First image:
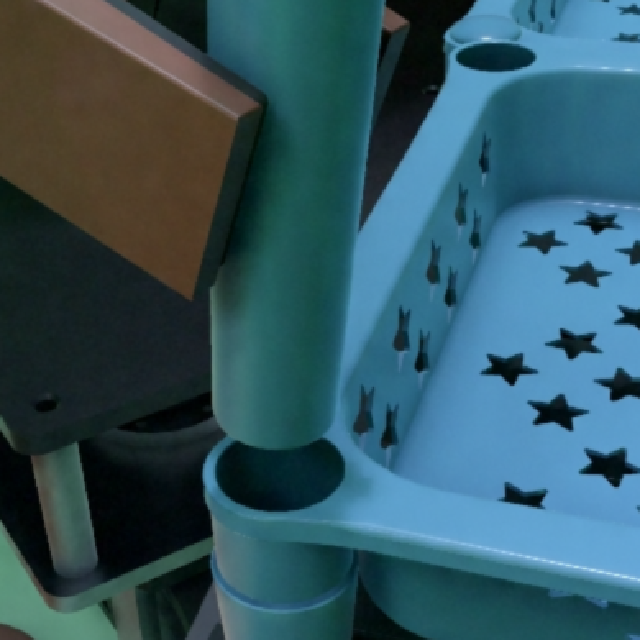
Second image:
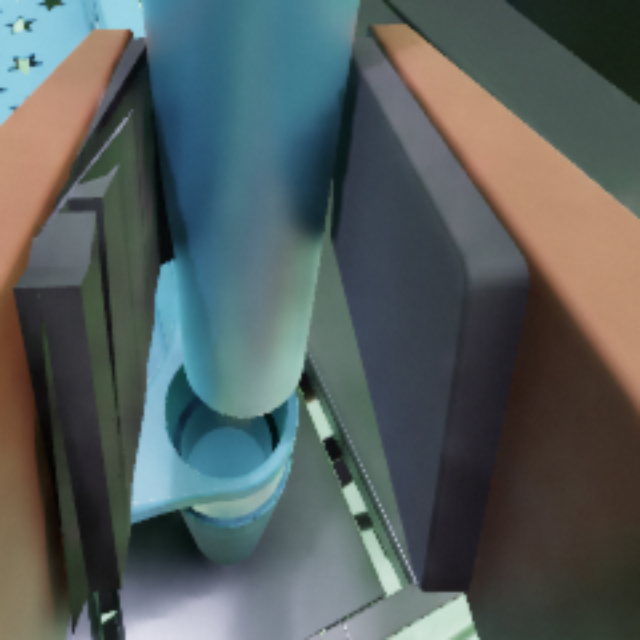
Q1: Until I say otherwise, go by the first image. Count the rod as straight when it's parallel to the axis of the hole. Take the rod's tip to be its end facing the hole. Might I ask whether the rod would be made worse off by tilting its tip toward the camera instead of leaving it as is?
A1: No
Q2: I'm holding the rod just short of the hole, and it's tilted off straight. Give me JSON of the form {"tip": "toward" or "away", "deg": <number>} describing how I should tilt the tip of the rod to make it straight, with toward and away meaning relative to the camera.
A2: {"tip": "toward", "deg": 3.6}
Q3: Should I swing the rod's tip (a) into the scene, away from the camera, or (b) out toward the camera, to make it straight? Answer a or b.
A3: b
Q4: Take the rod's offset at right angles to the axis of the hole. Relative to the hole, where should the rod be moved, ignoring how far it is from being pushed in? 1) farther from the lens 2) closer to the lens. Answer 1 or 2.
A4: 1
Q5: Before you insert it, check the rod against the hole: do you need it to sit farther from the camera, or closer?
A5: Farther
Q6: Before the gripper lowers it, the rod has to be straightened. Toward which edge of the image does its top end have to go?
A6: Left
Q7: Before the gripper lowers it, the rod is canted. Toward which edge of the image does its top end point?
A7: Right
